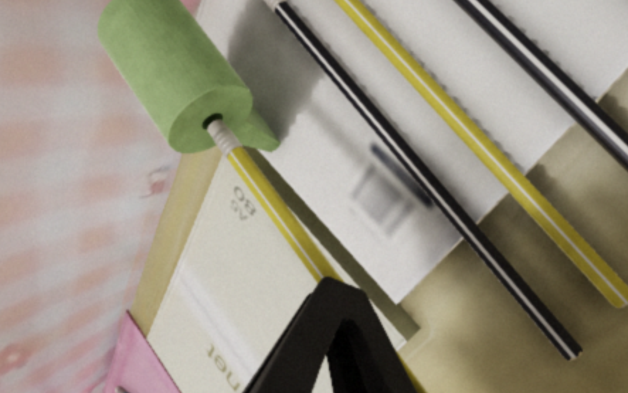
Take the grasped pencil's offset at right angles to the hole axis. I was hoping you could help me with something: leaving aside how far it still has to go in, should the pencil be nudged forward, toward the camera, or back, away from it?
forward

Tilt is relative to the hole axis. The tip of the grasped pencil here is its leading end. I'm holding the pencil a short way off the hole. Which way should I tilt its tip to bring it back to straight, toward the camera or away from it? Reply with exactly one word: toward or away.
toward

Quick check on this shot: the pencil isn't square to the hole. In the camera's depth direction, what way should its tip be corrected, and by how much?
Toward the camera, 6.2°
